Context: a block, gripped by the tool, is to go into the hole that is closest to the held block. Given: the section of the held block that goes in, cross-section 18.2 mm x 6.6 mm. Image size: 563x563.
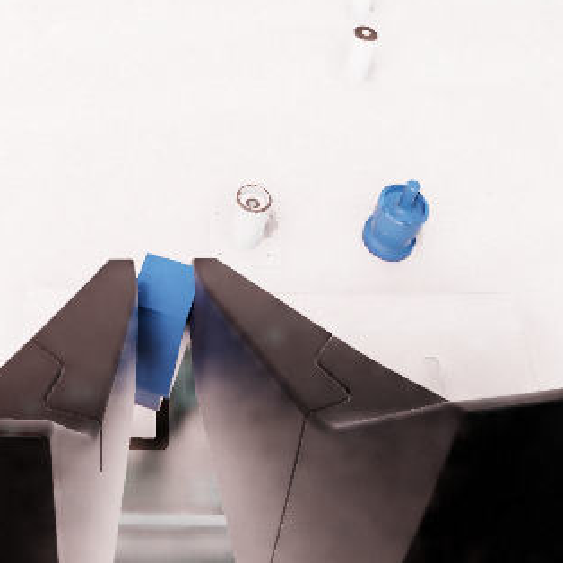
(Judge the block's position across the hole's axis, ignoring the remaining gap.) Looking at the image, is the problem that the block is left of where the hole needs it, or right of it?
It's right of it.

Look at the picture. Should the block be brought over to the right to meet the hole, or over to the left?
left

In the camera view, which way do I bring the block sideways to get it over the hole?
To the left

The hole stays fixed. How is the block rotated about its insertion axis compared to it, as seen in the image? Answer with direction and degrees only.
clockwise 17 degrees

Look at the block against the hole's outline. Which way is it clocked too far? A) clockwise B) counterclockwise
A

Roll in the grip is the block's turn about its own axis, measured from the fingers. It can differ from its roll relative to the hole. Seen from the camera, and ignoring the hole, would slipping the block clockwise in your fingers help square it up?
No
